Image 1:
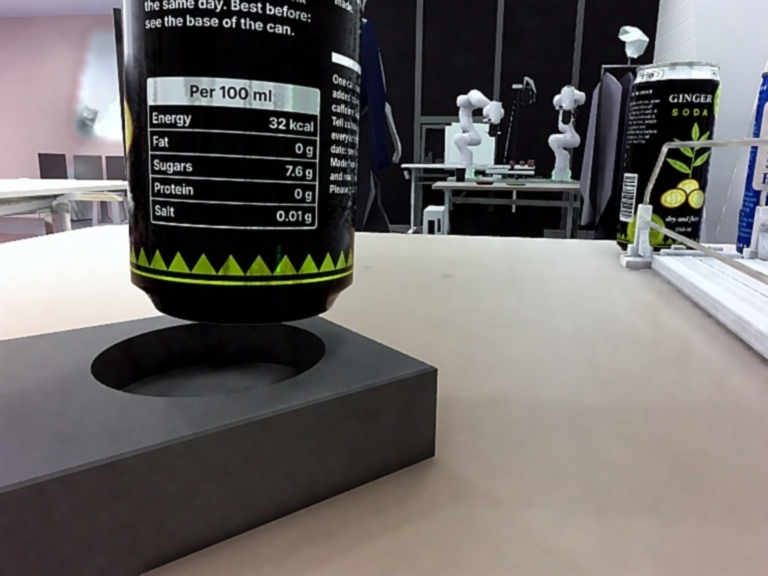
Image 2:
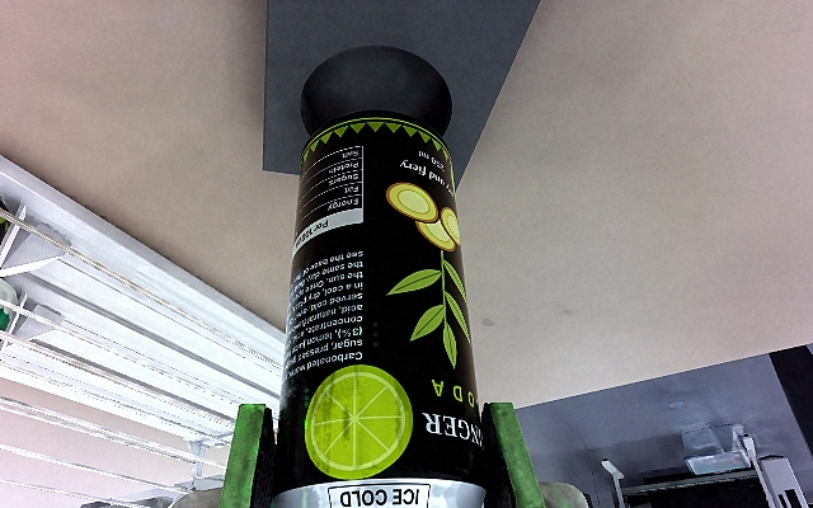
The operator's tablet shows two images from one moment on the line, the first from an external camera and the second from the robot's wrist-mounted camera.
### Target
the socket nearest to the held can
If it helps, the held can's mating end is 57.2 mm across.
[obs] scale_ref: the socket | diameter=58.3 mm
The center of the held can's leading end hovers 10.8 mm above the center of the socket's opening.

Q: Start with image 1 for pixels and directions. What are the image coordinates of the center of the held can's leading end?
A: [246, 304]
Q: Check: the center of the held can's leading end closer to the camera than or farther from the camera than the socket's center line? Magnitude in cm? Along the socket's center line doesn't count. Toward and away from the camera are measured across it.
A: Farther, 0.54 cm
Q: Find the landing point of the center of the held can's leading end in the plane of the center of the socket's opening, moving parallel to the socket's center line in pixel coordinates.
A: [248, 342]
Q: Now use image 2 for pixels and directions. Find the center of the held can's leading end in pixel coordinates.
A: [376, 152]
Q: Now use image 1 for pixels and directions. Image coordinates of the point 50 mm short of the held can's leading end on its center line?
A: [246, 113]
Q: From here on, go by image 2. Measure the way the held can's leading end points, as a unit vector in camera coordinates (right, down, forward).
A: [-0.04, -0.84, 0.54]
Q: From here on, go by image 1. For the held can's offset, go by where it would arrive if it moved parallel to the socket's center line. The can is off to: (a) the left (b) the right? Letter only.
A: b
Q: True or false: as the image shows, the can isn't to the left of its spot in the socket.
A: True
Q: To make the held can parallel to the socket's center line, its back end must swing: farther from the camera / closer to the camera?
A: Closer
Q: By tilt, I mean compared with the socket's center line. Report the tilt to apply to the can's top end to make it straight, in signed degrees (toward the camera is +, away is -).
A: +2°
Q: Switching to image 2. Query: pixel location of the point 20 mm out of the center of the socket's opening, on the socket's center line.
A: [377, 149]
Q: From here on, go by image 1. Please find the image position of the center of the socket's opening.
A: [214, 351]
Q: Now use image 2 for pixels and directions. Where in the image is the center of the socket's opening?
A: [376, 113]
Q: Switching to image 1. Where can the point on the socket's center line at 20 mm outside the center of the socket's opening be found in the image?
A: [209, 277]
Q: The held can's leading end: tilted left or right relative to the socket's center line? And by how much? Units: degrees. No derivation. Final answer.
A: Left, 3°
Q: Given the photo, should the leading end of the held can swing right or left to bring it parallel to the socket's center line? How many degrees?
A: Right, 3°
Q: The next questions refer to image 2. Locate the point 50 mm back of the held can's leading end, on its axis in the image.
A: [377, 261]
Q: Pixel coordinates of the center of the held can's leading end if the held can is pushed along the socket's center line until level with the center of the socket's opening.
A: [376, 133]
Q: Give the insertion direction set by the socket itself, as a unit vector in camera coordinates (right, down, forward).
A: [-0.04, -0.81, 0.59]
